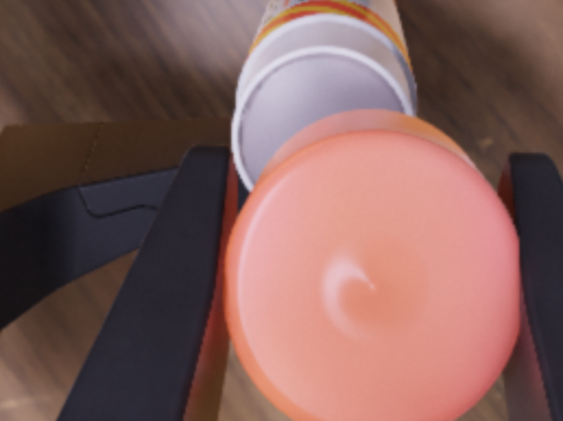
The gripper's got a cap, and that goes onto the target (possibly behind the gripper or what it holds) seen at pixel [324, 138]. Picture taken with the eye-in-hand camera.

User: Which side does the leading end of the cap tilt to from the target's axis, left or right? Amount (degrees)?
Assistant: 0 deg
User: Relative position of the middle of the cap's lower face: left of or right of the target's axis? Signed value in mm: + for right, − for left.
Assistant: 5.5
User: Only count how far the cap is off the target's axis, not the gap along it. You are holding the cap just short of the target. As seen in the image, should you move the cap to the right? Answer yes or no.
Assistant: No
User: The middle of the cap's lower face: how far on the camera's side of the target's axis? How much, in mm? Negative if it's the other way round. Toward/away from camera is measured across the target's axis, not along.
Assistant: -2.8
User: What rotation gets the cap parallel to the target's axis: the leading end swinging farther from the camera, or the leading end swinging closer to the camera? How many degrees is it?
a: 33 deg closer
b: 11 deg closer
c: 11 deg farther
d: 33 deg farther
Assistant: b
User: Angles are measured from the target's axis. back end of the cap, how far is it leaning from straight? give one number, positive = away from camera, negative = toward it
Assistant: -11°
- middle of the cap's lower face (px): (370, 236)
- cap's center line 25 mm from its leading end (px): (374, 287)
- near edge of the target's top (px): (323, 45)
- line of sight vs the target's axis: 16 deg
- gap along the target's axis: 27.3 mm
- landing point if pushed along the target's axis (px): (365, 159)
